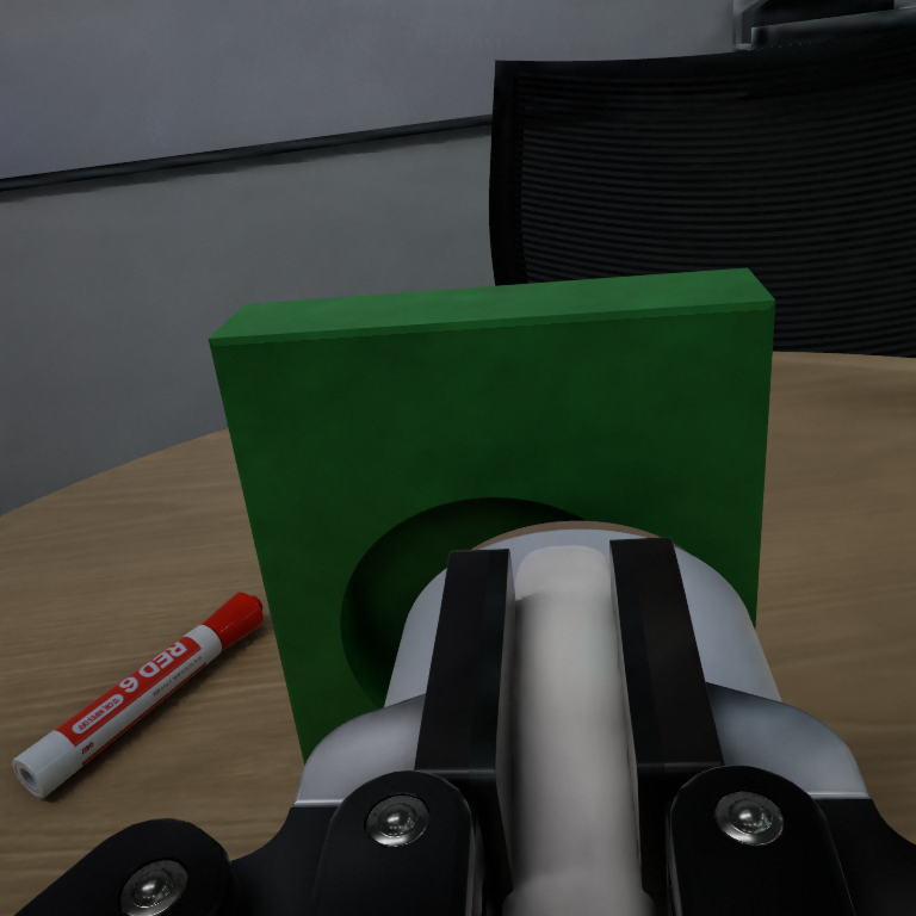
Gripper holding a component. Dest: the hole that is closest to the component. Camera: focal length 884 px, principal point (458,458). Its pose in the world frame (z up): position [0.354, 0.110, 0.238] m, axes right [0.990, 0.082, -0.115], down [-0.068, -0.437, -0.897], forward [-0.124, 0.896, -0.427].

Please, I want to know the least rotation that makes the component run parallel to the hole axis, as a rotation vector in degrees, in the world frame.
[-14, 0, 0]
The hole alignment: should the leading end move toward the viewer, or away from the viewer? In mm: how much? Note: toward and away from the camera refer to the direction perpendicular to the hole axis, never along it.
Away, 14.6 mm
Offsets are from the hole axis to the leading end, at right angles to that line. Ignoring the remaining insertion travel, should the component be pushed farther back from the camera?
Yes.
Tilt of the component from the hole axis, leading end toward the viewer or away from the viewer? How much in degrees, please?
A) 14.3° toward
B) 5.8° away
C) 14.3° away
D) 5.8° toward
A
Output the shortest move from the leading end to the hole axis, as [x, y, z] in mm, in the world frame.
[-19.7, 0.0, -13.0]
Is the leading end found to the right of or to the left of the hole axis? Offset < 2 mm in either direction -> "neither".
Right
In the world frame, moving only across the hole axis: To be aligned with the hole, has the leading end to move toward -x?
Yes
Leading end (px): (573,625)
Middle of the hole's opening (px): (498,638)
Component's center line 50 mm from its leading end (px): (584,828)
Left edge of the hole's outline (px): (340,634)
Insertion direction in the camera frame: [0.08, -0.44, 0.90]
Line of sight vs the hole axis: 37.5°
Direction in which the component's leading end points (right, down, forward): [0.05, -0.65, 0.76]
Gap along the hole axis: 13.4 mm
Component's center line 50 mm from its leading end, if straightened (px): (582,787)
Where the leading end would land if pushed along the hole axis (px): (571,593)
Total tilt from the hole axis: 14.3°
